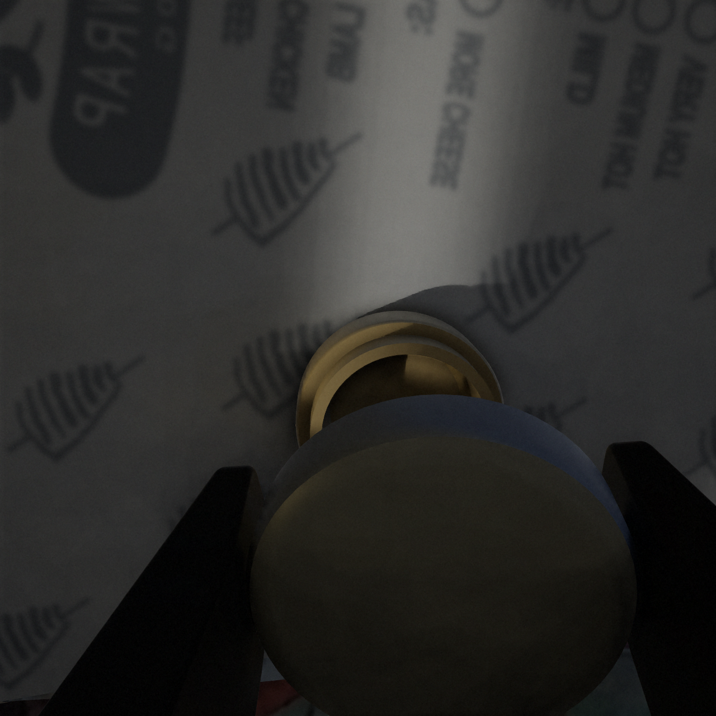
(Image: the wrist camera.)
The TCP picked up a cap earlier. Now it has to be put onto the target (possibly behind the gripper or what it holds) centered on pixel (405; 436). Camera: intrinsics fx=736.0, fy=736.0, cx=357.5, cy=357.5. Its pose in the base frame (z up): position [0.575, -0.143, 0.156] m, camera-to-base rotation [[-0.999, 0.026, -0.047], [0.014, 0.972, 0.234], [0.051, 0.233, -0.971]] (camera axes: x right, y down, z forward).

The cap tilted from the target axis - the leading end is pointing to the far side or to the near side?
Near side
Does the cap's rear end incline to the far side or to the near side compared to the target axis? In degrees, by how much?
Far side, 6 deg
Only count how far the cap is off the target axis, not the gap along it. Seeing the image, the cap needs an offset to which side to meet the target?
The right
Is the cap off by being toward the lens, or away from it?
Toward the lens, 4 mm.
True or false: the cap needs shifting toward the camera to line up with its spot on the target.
False
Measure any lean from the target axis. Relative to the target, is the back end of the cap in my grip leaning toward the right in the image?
No
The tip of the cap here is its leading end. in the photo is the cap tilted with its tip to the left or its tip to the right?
right
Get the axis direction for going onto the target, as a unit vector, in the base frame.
[0.00, 0.00, -1.00]
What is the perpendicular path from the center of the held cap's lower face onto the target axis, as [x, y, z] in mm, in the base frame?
[-2.3, 3.9, 0.0]
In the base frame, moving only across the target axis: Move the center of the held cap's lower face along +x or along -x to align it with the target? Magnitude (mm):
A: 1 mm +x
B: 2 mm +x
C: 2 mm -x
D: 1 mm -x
C
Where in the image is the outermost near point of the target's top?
(376, 347)
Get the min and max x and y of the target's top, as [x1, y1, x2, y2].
[309, 343, 500, 524]
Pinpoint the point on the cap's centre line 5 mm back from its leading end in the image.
(438, 585)
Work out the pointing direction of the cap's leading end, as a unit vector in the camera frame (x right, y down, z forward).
[0.06, -0.38, 0.92]
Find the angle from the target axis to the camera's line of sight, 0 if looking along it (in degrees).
21 deg
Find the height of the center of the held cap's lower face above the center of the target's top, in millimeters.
49 mm
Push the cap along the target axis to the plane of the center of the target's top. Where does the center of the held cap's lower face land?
(392, 415)
